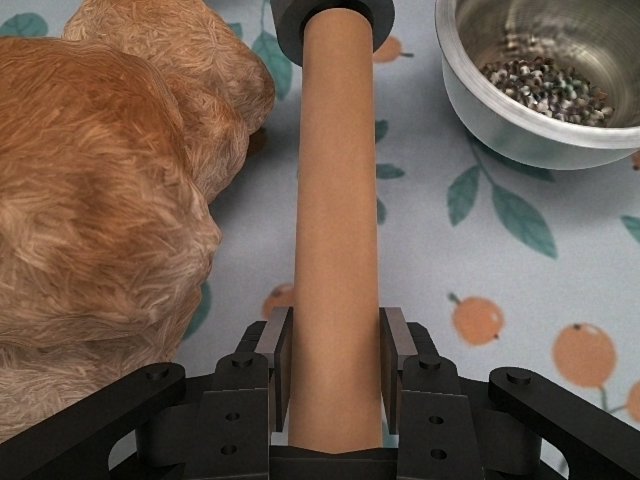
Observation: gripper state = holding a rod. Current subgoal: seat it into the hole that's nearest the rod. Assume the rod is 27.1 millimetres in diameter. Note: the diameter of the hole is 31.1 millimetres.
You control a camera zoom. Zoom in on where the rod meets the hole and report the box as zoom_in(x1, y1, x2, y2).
zoom_in(240, 0, 520, 280)
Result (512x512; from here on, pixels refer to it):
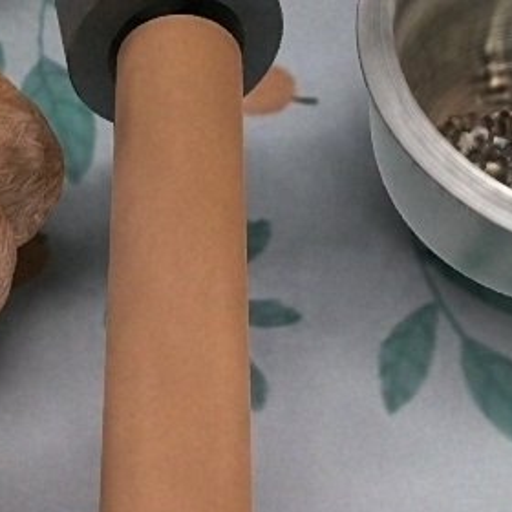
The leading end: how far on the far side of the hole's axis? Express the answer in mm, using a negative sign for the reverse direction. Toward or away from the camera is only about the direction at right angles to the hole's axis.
-2.7
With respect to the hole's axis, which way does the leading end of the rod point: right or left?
Right
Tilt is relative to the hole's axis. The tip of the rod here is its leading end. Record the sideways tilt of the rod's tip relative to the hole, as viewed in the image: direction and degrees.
Right, 11°
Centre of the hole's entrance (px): (176, 54)
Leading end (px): (179, 61)
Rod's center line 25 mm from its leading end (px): (178, 154)
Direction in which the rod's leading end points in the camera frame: [0.02, -0.93, 0.36]
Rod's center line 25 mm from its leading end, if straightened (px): (202, 152)
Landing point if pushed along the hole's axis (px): (175, 45)
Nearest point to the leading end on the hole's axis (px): (180, 70)
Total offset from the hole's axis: 2.7 mm
